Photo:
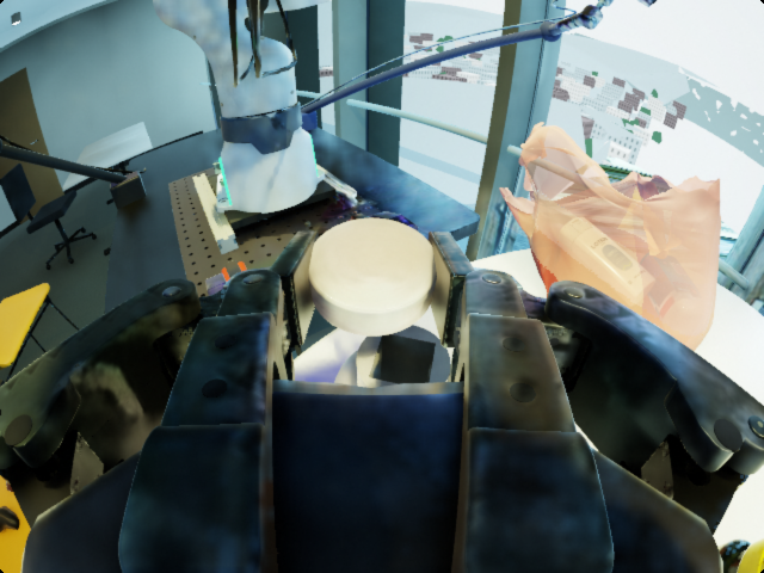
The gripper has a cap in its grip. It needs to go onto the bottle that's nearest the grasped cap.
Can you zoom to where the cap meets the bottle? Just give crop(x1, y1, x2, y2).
crop(210, 180, 480, 450)
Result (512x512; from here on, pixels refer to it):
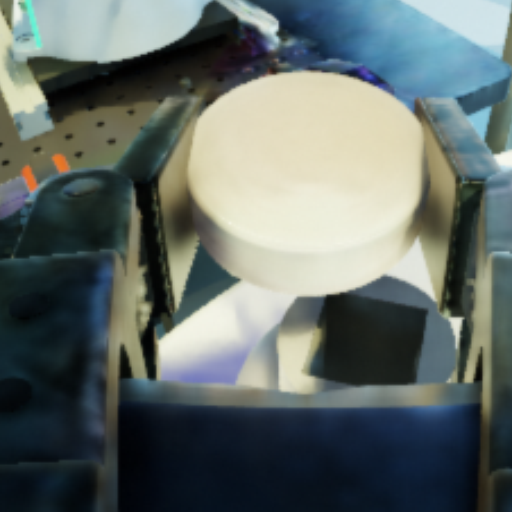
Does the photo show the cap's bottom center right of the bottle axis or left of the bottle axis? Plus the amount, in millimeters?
13 mm left
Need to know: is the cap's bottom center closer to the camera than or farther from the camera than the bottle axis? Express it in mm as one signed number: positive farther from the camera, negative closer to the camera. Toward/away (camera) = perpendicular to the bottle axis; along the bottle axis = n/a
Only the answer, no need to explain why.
10
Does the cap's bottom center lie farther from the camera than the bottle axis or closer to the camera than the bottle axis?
farther
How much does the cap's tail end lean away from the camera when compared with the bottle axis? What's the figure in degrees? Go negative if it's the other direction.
-7
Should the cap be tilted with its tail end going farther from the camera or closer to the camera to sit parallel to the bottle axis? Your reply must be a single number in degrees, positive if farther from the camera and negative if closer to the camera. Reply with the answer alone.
7
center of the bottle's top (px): (367, 340)
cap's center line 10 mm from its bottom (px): (308, 156)
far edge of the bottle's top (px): (369, 272)
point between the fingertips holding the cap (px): (309, 146)
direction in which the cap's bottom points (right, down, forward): [-0.03, 0.64, 0.76]
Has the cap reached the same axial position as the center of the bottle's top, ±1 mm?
no
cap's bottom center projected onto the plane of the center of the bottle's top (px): (306, 297)
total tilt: 7 degrees
